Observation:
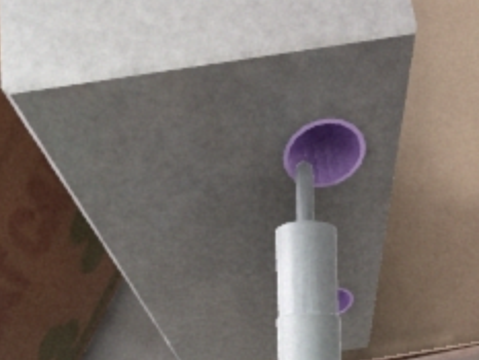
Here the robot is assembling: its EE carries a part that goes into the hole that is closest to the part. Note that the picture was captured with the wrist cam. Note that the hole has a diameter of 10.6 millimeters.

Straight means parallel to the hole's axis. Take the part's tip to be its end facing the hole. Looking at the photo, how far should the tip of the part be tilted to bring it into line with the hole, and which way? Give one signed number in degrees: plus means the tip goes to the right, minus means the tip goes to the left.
-9°
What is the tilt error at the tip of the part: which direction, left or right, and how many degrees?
Right, 9°
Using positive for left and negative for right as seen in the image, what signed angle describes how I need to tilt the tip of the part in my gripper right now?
9°
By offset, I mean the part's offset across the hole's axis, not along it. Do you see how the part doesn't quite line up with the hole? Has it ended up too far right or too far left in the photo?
It's ended up too far left.
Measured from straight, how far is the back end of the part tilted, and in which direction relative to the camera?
20°, away from the camera
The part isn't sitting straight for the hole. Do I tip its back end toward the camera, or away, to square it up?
Toward
